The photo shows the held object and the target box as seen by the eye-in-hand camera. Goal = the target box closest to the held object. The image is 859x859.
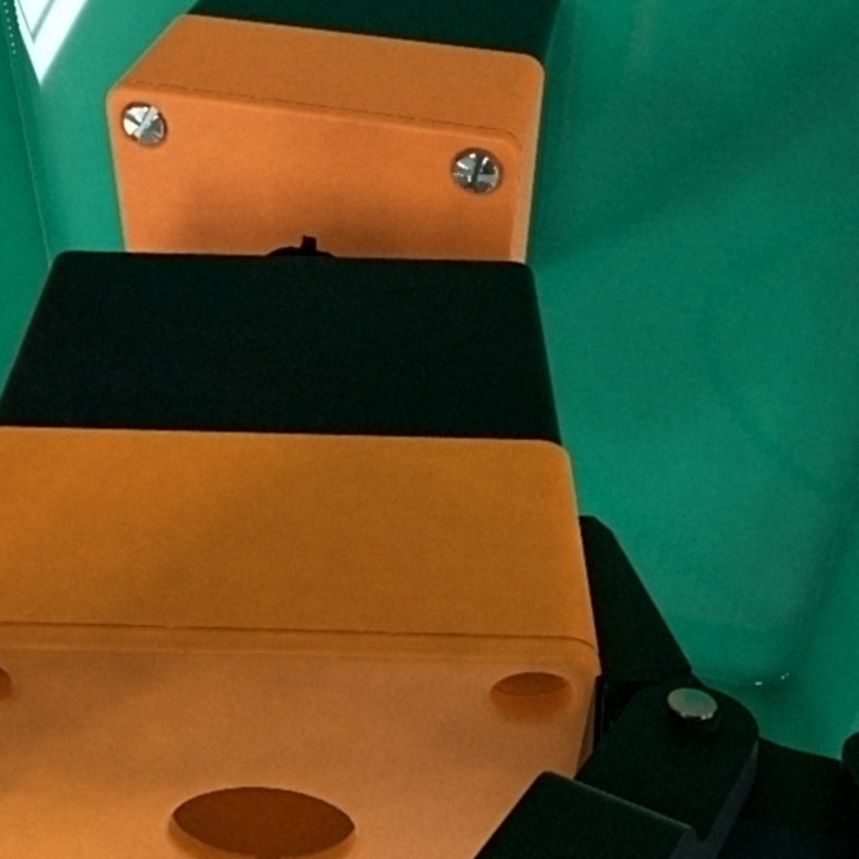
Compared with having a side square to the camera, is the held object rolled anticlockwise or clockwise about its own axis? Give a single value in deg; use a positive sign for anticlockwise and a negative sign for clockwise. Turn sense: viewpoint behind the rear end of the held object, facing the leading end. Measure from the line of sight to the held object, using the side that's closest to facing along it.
5
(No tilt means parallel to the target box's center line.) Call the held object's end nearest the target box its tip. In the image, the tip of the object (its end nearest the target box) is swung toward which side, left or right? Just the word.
left
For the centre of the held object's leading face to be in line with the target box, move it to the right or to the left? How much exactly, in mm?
7.7 mm left
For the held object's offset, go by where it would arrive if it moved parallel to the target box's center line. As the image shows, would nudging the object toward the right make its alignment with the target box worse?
Yes
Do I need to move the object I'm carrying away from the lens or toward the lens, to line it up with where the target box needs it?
I need to move it toward the lens.
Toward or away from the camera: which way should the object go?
Toward the camera
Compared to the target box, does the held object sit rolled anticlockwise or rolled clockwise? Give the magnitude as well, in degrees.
1° clockwise
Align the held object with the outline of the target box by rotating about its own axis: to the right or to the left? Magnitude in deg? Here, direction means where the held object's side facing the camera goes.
1° left
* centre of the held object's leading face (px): (298, 432)
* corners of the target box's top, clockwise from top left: (99, 83), (522, 139), (490, 485), (147, 419)
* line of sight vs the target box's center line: 42°
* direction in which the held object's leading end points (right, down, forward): [0.02, -0.61, 0.79]
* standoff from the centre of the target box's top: 27.5 mm
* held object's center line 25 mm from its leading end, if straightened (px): (248, 549)
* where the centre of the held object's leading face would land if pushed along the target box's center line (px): (342, 327)
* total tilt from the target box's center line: 13°
